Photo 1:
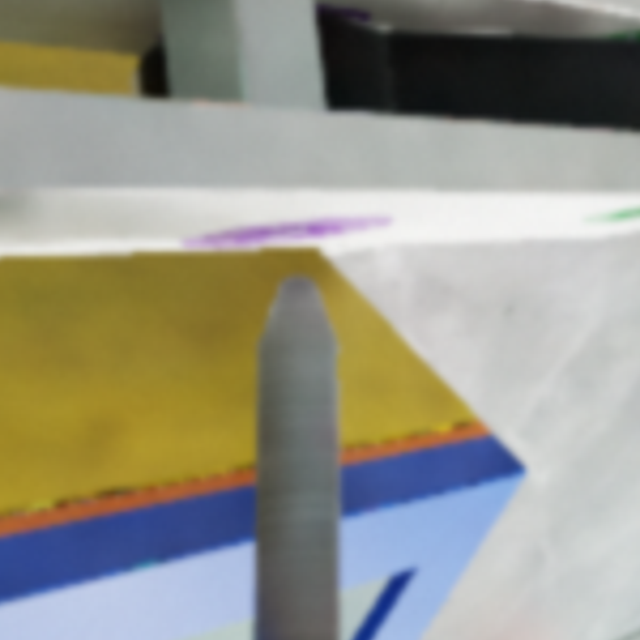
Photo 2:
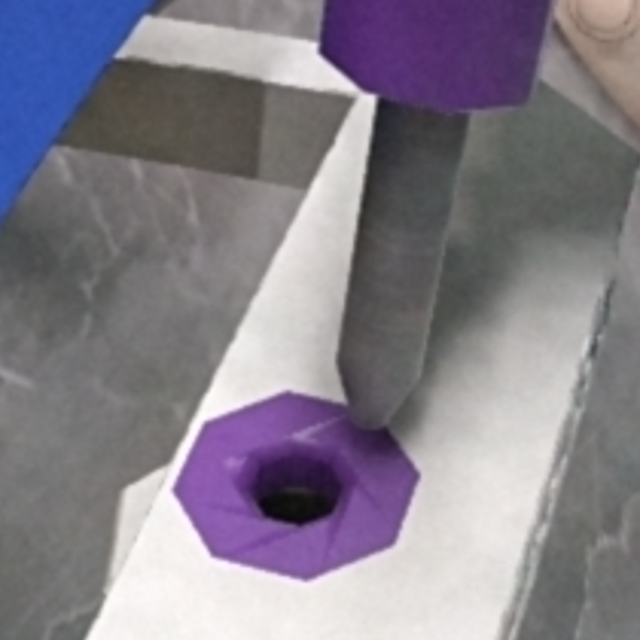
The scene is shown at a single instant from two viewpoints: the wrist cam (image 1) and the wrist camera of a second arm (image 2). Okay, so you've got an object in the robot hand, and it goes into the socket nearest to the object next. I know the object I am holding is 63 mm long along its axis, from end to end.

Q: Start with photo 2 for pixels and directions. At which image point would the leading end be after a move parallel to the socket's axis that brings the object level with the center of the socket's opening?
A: (366, 458)

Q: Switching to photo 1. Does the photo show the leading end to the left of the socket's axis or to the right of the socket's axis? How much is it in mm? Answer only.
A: 0 mm

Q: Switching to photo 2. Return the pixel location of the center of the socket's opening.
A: (296, 481)

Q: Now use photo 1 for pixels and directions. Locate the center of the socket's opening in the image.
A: (288, 232)

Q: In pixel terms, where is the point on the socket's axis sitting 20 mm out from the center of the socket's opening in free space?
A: (317, 490)

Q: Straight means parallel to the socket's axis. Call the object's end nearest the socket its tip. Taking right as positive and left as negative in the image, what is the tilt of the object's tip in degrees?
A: 7°

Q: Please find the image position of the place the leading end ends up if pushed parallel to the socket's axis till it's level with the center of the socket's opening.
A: (292, 225)

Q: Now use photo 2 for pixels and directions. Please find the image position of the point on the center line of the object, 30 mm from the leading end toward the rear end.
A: (435, 40)

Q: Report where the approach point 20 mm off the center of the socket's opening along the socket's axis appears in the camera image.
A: (294, 281)

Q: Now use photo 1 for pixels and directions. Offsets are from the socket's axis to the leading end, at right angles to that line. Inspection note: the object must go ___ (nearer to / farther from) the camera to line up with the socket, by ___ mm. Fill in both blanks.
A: Farther from, 6 mm

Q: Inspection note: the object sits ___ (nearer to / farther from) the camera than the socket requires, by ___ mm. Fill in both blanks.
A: Nearer to, 6 mm

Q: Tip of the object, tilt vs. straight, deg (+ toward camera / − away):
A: -11°

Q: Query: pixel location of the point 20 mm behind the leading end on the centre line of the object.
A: (297, 557)

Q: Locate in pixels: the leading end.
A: (298, 278)

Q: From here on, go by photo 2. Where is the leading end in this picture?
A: (368, 421)
